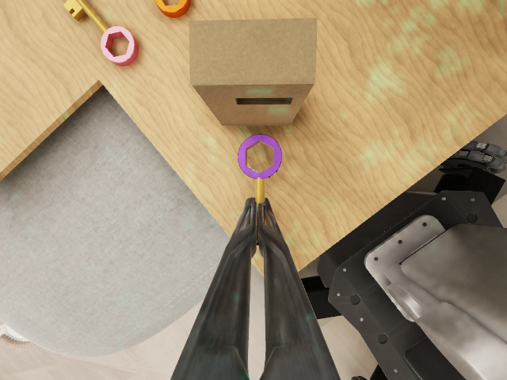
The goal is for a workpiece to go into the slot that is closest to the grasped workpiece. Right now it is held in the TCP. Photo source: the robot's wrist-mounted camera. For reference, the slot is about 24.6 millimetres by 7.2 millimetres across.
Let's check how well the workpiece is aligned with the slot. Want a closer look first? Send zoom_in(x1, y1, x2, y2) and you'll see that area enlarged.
zoom_in(180, 50, 340, 210)
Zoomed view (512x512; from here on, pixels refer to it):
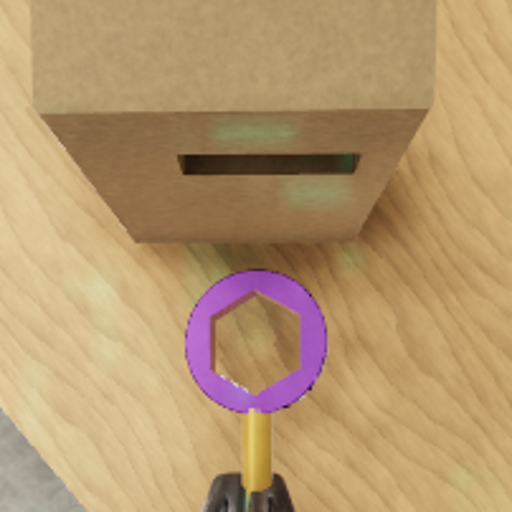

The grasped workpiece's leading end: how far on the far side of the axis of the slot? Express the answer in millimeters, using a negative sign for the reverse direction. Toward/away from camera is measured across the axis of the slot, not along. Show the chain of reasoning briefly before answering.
Leading end at (256, 272), slot at (268, 164)
Gap along the axis ≈ 12.6 mm
Pushed straight in, it lands at (257, 188)
Its miss has a component of 23.7 px away from the camera
Scale that way ≈ 2.59 px/mm
Offset = 23.7 / 2.59 = 9.2 mm
Answer: 9.2

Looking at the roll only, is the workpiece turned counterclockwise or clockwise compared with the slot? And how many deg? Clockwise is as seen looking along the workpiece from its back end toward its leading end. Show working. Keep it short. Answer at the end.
Across its leading end, its midline runs from (221, 273) to (292, 270)
Matched to the slot, that would run from (220, 272) to (292, 272)
So it's rolled about 8° counterclockwise
Answer: Counterclockwise, 8 deg

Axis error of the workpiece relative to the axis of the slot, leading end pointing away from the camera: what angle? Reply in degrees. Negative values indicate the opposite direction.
1

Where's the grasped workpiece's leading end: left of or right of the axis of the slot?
Left

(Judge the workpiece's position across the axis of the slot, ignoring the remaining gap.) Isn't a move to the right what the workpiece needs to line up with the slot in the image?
Yes
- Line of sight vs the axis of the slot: 69 deg
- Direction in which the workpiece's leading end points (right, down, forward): [0.00, -1.00, -0.06]
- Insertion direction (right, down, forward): [0.01, -1.00, -0.07]
